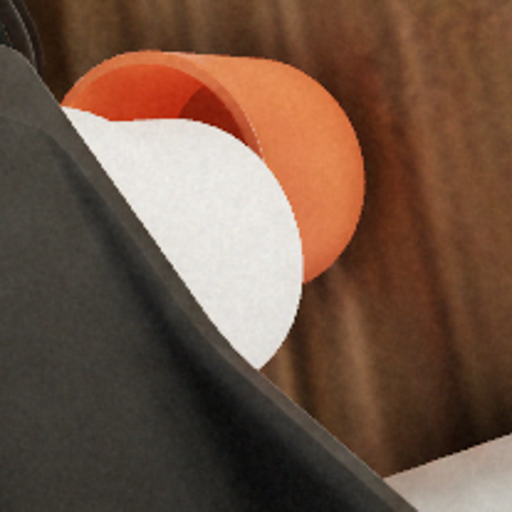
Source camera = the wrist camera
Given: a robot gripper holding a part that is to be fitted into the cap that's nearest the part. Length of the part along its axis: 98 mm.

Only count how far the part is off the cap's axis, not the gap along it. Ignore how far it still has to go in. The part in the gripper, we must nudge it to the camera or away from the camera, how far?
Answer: Away from the camera, 8.1 mm.
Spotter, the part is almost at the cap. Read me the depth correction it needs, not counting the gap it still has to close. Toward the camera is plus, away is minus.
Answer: -8.1 mm
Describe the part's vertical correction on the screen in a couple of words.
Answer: Move it up
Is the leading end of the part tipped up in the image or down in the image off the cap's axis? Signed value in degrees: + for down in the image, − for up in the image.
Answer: -1
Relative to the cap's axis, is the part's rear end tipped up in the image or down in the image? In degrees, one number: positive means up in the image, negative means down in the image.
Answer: -1
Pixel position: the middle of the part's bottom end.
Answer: [179, 252]
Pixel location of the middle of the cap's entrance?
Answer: [146, 184]
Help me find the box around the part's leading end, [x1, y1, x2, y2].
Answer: [70, 119, 302, 389]
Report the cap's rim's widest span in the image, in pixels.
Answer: 248 px
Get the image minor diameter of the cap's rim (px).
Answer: 205 px
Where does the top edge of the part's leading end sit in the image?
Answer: [155, 120]
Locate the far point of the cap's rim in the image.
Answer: [49, 200]
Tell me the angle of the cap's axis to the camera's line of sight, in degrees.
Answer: 32 degrees
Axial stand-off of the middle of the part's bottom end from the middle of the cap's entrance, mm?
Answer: 9.2 mm
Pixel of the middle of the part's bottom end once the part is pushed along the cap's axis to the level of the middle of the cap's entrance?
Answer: [228, 242]
